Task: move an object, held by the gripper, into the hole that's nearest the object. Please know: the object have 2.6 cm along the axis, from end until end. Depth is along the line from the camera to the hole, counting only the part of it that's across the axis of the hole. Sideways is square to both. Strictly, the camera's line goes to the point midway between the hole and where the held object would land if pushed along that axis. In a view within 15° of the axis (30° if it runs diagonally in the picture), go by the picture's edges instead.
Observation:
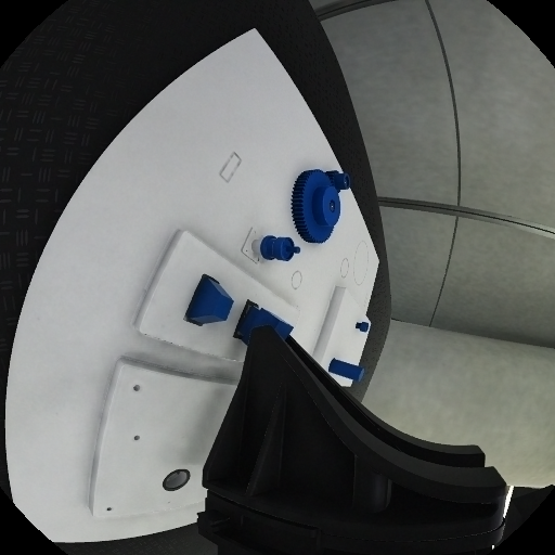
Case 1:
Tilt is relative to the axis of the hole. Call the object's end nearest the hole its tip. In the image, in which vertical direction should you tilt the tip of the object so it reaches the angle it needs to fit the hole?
Down

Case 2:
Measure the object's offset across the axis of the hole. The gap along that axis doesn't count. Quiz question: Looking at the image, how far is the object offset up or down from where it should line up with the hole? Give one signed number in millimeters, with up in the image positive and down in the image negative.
+1.4 mm

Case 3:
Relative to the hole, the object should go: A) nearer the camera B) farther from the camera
B

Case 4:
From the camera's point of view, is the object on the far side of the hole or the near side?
The near side

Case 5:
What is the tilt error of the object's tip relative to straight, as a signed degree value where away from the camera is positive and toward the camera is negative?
+8°

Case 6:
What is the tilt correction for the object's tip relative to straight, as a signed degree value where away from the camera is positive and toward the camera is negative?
-8°

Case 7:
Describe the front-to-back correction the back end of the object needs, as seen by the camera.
Leaning away from the camera
